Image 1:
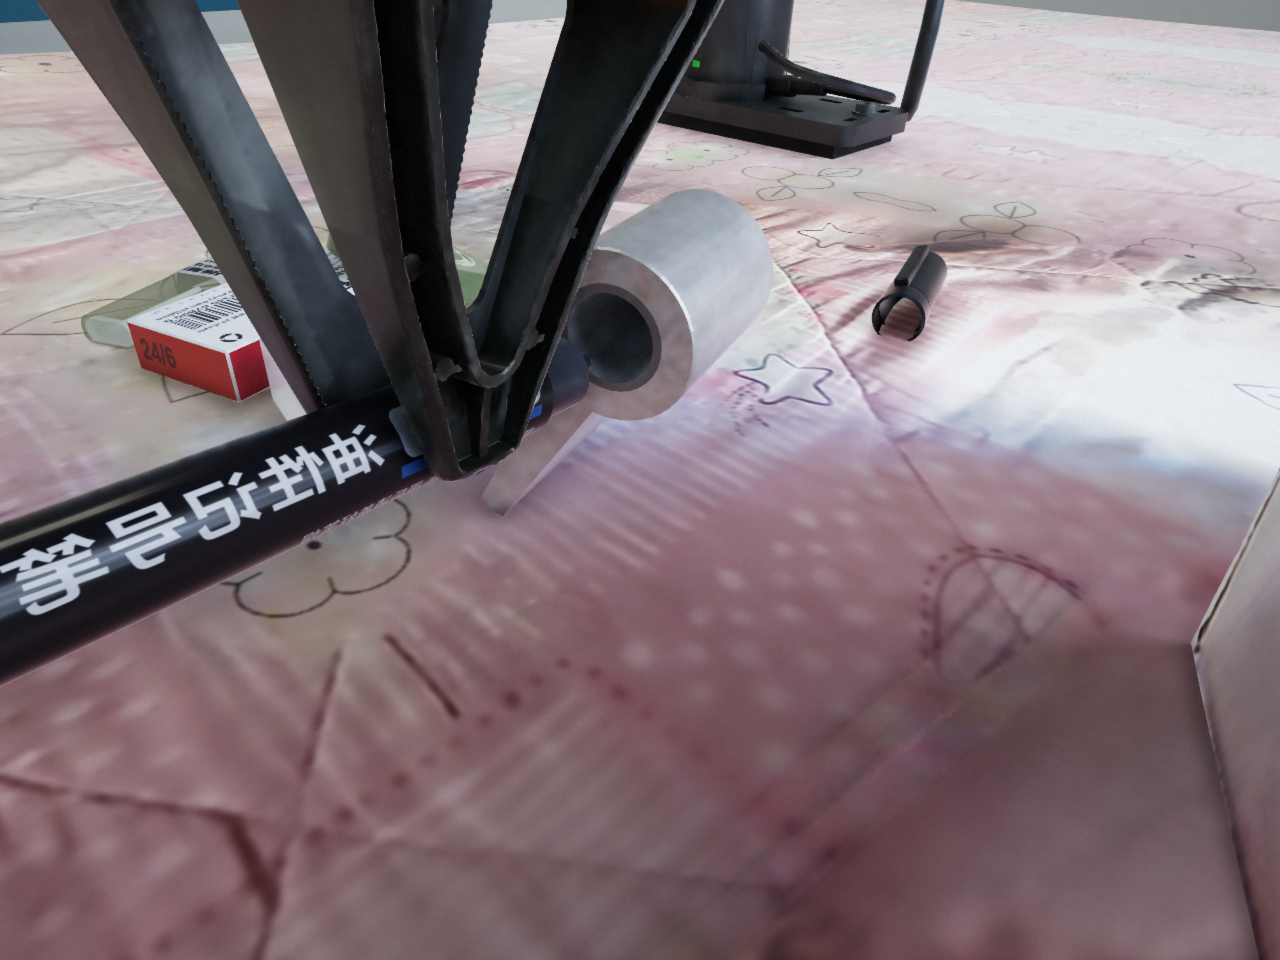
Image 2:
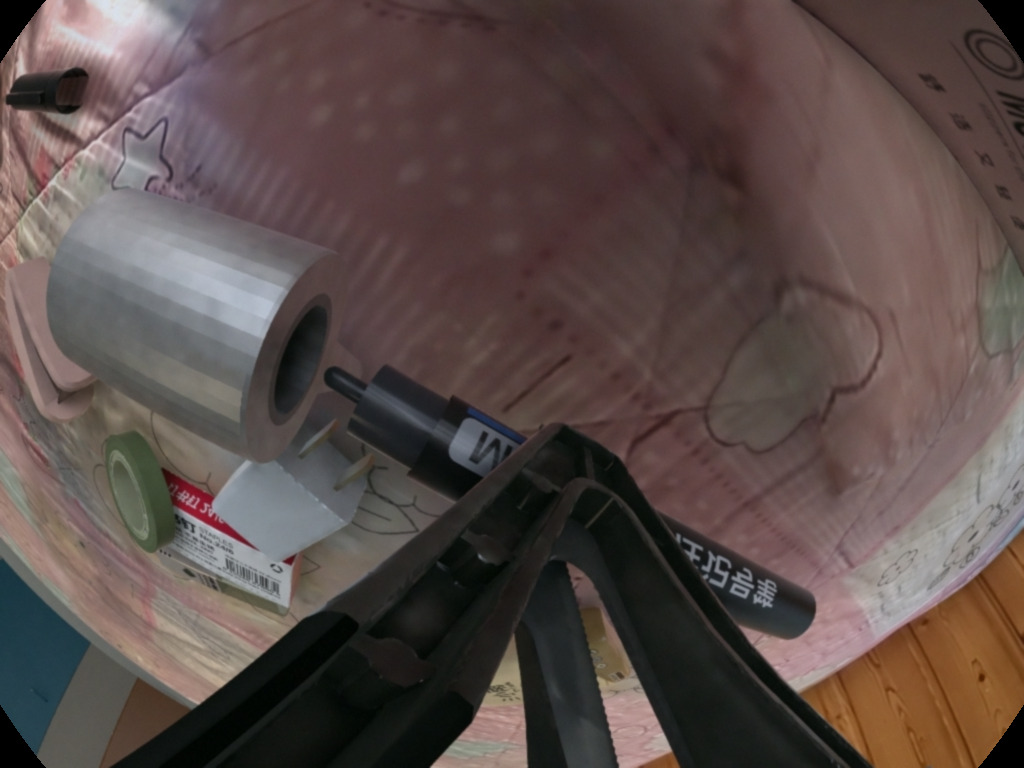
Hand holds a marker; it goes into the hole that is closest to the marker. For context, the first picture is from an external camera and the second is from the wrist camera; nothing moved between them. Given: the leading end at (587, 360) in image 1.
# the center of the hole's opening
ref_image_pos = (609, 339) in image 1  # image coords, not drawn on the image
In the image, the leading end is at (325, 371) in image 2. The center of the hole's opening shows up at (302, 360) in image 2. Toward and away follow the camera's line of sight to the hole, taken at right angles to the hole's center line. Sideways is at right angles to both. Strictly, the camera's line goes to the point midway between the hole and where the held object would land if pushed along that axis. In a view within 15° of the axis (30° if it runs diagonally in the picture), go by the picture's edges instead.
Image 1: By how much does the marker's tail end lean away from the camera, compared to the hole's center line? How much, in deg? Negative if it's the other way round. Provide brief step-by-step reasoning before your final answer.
If it were straight, the marker would be seen about 38° from end-on
It's seen about 40° from end-on
Its tail end leans 40 - 38 = 2° away from the camera, so its leading end points towards the camera
Answer: +2
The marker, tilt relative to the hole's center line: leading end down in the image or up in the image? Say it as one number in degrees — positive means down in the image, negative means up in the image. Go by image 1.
+10
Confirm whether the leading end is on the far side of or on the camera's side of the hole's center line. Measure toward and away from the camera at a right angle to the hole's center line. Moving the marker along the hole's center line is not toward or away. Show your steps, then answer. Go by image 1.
Image 1: leading end at (587, 360), hole at (609, 339)
Image 2: leading end at (325, 371), hole at (302, 360)
Let g be the gap along the axis, d the offset away from image 1's camera, and s the offset downward in image 1
s ≈ 0.6 mm
In image 1 it looks 5.1 mm out along the axis: 0.58 g + 0.81 d = 5.1
In image 2 it looks 3.8 mm out along the axis: 0.95 g + 0.3 d + 0.06 s = 3.8
Solving: g = 2.6 mm, d = 4.5 mm
Answer: Far side
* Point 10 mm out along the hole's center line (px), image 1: (580, 361)
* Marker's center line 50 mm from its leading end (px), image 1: (352, 458)
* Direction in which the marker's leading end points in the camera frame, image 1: [0.54, -0.35, 0.76]
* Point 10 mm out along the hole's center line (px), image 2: (366, 385)
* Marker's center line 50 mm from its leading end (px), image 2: (606, 529)
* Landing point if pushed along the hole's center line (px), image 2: (309, 365)
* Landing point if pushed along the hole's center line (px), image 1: (595, 354)
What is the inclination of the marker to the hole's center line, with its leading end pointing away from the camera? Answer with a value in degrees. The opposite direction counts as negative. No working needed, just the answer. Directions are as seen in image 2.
+1
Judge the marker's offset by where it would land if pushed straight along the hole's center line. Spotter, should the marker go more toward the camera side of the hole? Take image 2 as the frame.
Yes
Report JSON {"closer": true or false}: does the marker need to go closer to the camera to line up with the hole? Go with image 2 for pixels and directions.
{"closer": true}
